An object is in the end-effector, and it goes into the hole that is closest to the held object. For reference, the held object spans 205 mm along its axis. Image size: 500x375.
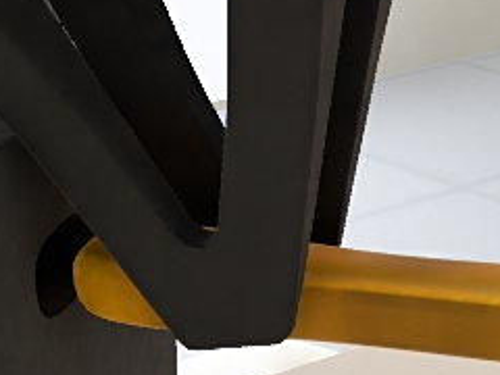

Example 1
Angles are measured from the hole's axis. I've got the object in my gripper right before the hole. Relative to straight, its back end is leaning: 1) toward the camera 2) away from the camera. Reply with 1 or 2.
1

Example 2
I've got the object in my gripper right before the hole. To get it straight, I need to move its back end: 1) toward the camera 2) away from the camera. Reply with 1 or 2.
2

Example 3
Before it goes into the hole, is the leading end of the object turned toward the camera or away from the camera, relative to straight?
away
